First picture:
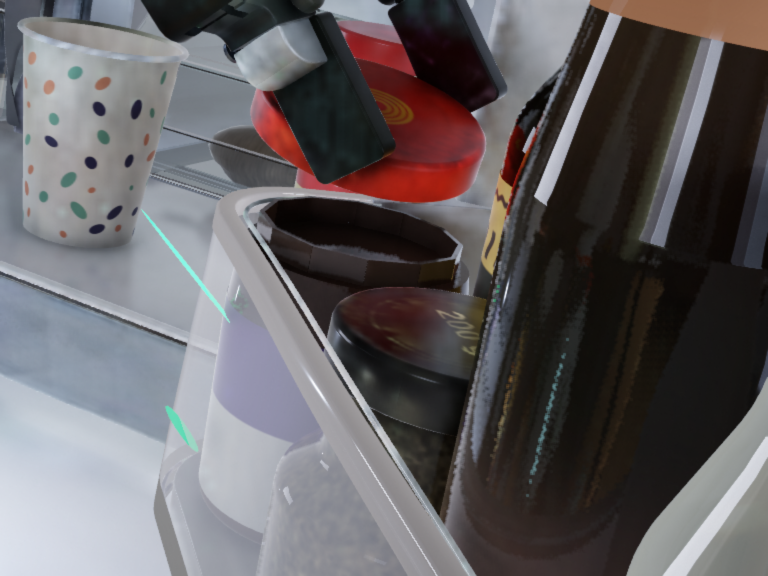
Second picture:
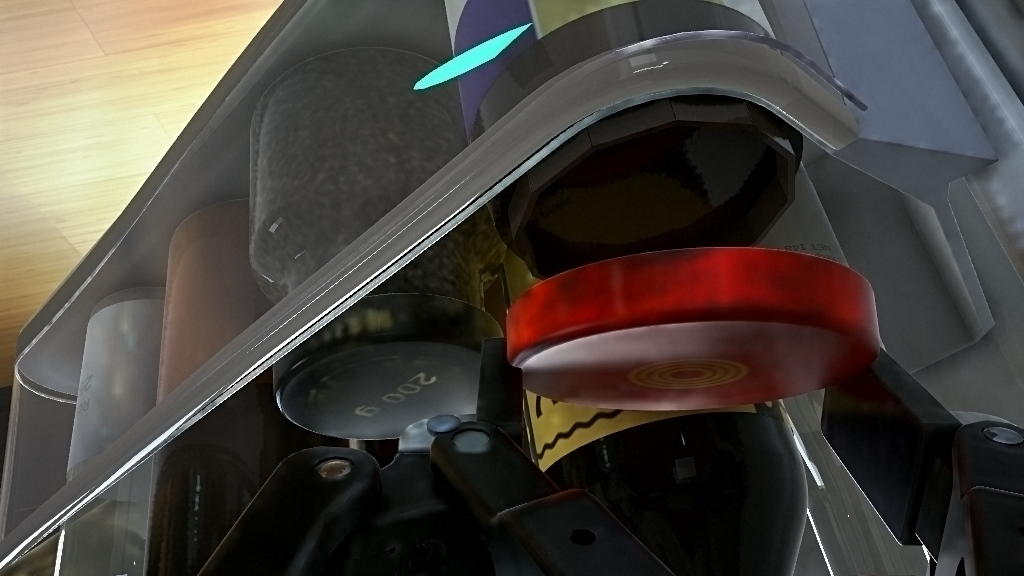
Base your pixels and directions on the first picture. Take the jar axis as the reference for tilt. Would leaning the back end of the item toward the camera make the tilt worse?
Yes
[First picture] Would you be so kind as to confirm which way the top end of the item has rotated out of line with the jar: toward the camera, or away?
Toward
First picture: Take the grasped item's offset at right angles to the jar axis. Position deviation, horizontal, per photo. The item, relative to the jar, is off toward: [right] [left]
Left
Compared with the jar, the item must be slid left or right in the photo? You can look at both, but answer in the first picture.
Right
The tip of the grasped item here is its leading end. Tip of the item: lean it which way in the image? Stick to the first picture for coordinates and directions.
Right
